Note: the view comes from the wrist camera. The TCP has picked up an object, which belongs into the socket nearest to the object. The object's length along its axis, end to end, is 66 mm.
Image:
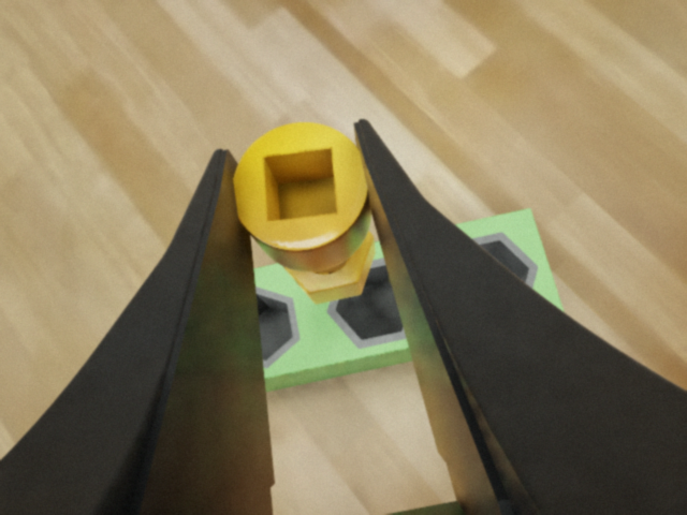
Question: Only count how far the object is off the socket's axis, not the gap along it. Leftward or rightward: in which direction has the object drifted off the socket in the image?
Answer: Leftward
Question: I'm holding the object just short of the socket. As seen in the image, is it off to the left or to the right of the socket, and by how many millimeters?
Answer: To the left, 12 mm
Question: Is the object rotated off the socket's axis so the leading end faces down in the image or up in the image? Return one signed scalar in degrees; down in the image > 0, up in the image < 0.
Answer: -2
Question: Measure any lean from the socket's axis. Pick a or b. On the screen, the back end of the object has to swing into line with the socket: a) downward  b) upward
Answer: b
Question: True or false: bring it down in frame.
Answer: True
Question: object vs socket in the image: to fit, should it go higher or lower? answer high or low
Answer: low
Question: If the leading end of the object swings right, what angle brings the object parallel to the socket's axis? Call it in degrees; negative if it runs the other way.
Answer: +1
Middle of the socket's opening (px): (374, 301)
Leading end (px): (331, 262)
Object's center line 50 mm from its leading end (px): (309, 209)
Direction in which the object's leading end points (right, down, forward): [0.08, 0.25, 0.96]
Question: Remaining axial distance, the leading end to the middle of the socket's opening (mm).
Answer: Unclear from nearly end-on: roughly 33 to 56 mm. A look from the side would help.
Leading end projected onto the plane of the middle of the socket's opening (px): (343, 294)
